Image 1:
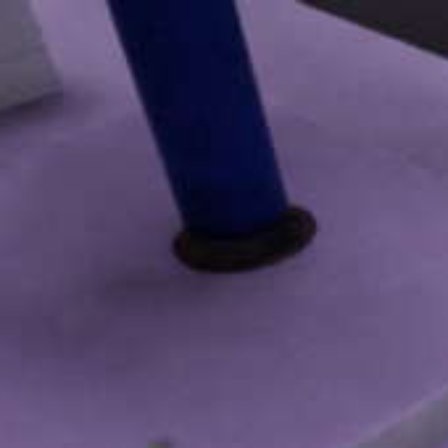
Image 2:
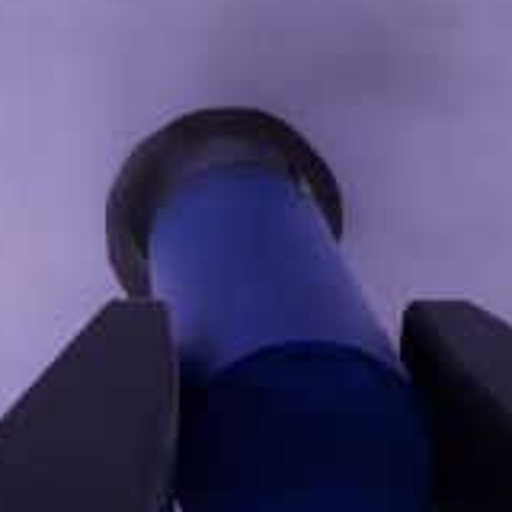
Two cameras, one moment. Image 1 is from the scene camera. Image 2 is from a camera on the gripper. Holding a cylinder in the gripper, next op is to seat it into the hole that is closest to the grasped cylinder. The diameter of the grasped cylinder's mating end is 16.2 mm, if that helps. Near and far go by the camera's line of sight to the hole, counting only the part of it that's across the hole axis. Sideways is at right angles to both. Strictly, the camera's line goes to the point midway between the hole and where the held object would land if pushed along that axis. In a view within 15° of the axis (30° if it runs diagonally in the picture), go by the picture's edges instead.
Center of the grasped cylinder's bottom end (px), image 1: (238, 219)
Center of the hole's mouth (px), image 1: (245, 235)
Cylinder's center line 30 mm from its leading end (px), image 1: (177, 19)
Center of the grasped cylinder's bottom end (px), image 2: (237, 246)
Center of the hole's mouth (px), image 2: (223, 227)
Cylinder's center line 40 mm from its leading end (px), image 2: (286, 407)
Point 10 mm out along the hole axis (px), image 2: (234, 257)
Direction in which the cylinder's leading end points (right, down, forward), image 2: [0.03, -0.23, 0.97]
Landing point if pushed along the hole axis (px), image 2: (235, 240)
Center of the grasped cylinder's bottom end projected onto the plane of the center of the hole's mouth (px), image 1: (242, 231)

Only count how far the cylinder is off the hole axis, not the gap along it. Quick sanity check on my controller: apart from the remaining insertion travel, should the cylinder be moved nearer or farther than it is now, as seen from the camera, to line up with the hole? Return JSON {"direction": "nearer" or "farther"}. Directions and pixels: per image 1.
{"direction": "nearer"}

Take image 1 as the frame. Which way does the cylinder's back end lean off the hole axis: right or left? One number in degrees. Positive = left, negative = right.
-1

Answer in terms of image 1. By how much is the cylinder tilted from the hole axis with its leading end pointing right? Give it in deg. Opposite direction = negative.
-1
